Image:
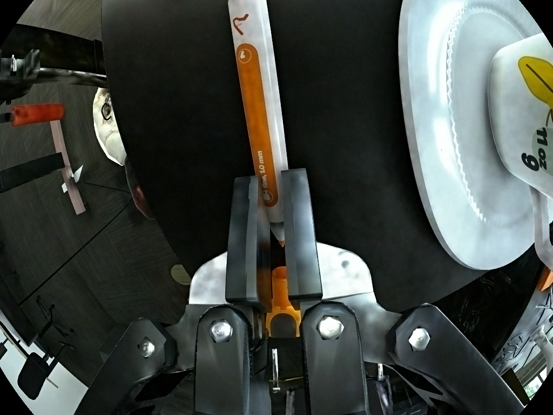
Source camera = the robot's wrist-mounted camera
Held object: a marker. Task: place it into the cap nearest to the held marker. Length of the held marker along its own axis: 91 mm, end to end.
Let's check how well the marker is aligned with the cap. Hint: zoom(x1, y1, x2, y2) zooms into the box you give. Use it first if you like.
zoom(190, 120, 360, 290)
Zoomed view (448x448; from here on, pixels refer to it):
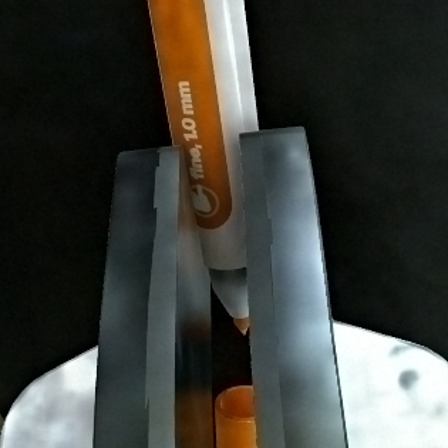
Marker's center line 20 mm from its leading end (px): (227, 222)

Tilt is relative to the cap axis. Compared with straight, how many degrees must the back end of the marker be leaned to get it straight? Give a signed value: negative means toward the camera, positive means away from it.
+11°
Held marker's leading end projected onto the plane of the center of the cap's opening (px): (245, 418)

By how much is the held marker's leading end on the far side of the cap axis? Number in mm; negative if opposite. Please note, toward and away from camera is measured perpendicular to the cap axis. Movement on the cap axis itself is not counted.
-4.3

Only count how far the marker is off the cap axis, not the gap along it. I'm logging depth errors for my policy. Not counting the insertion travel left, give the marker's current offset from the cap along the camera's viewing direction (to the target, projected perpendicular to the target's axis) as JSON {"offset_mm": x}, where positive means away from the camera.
{"offset_mm": -4.3}

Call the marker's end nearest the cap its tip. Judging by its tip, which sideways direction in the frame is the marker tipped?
Right

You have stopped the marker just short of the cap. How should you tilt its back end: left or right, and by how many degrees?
Right, 5°
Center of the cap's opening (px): (244, 402)
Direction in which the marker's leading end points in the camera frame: [0.13, 0.84, 0.52]
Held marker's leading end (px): (244, 335)
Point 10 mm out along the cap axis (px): (244, 353)
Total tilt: 13 deg
